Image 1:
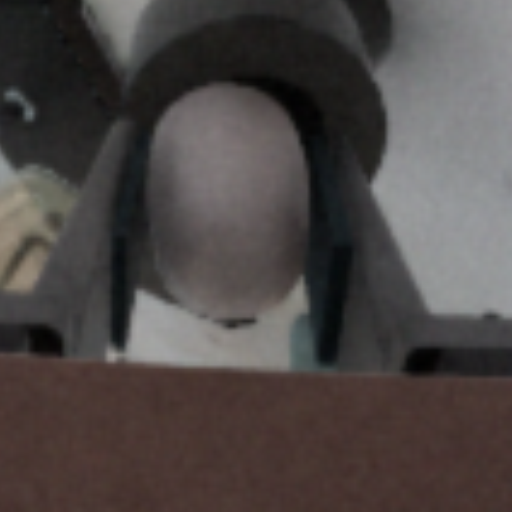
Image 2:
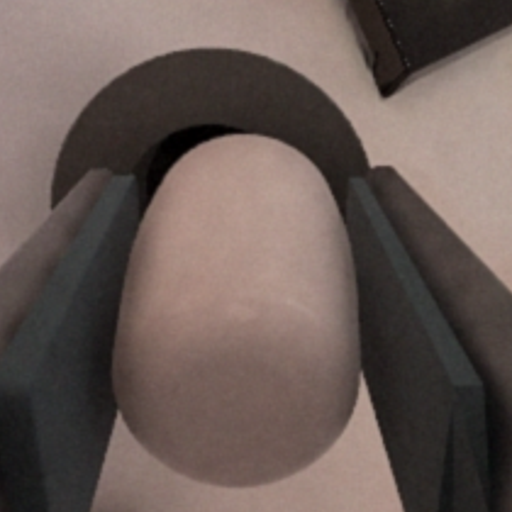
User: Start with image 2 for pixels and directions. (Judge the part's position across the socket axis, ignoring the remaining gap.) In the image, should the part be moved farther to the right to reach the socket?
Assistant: No

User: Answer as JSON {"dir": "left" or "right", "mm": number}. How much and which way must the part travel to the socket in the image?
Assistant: {"dir": "left", "mm": 6}

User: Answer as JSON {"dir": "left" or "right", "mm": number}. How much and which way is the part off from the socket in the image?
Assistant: {"dir": "right", "mm": 6}

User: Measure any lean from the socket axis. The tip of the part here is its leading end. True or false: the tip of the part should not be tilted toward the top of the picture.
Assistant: True
